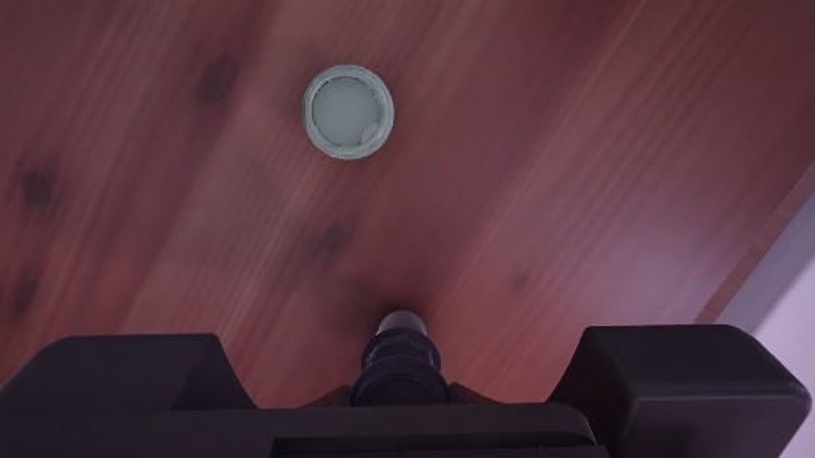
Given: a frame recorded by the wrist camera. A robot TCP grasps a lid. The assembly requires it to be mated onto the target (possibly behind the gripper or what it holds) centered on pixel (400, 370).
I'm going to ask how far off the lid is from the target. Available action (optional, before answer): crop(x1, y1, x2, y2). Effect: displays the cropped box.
crop(290, 228, 520, 458)
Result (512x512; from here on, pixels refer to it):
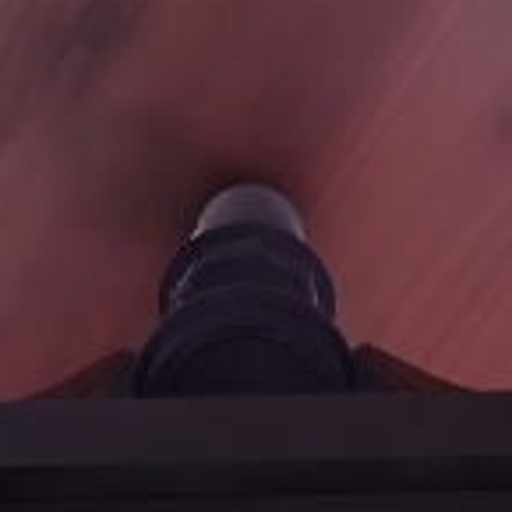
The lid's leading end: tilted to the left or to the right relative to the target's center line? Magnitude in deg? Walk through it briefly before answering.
Leading end at (245, 388)
10 mm back along its center line: (246, 427)
If it were straight, that would be at (243, 427)
The difference has a component of 2.4 px to the right
At about 6.71 px/mm, that's 2.4 / 6.71 = 0.4 mm
Its rear end leans asin(0.4 / 10) = 2° that way, so its leading end points to the left
Answer: 2° left
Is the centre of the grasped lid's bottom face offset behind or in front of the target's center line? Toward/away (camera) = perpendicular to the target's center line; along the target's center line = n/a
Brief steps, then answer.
Leading end at (245, 388), target at (246, 317)
Gap along the axis ≈ 34.5 mm
Pushed straight on, it lands at (249, 283)
Its miss has a component of 33.7 px toward the viewer
Scale that way ≈ 4.71 px/mm
Offset = 33.7 / 4.71 = 7.2 mm
Answer: In front
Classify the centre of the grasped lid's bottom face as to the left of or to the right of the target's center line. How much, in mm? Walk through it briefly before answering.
Leading end at (245, 388), target at (246, 317)
Gap along the axis ≈ 34.5 mm
Pushed straight on, it lands at (249, 283)
Its miss has a component of 1.2 px to the right
Scale that way ≈ 5.13 px/mm
Offset = 1.2 / 5.13 = 0.2 mm
Answer: 0.2 mm right
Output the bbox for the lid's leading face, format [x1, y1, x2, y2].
[131, 283, 357, 488]
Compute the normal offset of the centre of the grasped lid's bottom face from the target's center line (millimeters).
7.1
